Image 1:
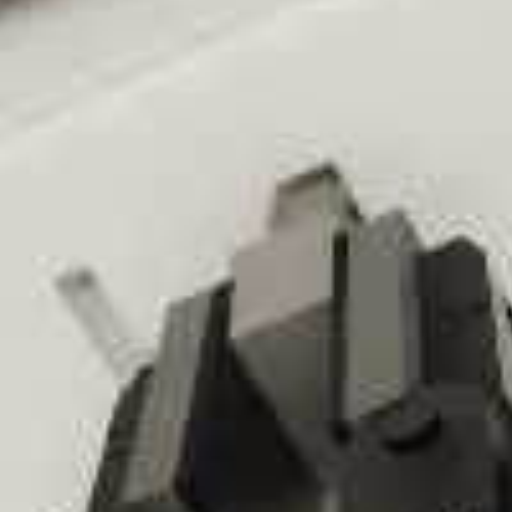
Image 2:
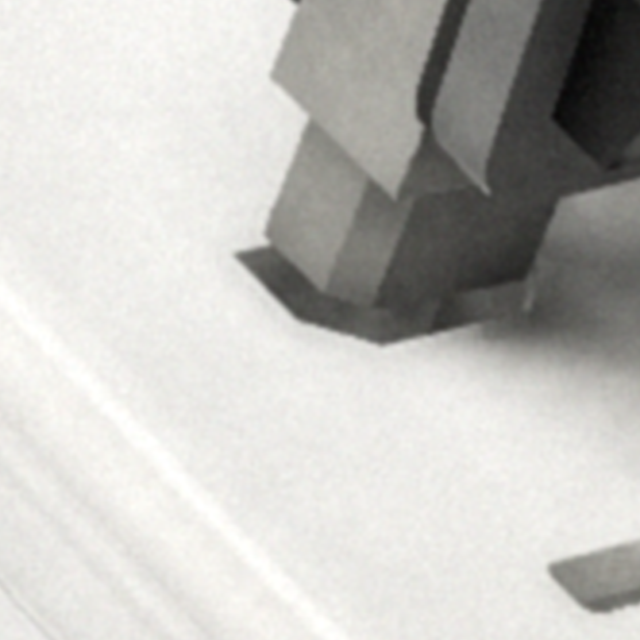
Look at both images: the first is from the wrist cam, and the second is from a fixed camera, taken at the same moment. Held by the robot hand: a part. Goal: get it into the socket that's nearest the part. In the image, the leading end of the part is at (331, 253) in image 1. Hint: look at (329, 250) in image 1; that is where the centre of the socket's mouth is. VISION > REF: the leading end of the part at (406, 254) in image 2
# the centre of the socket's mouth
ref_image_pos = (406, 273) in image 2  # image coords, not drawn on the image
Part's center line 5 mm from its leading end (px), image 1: (331, 279)
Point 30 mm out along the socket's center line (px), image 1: (321, 401)
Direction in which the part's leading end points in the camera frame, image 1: [0.00, -0.61, 0.79]
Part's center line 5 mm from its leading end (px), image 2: (435, 185)
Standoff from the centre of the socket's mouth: 1.2 mm
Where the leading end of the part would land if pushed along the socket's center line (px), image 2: (401, 270)
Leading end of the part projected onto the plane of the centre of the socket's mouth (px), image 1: (331, 248)
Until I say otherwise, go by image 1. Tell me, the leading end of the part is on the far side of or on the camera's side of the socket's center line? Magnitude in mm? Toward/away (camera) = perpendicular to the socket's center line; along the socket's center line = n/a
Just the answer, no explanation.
0.2 mm to the camera's side
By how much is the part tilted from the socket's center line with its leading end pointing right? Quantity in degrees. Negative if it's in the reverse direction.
-2
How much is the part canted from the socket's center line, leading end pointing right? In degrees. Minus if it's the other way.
-2
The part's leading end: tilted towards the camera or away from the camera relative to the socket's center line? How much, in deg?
4° towards
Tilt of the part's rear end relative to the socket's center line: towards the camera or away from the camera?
Away
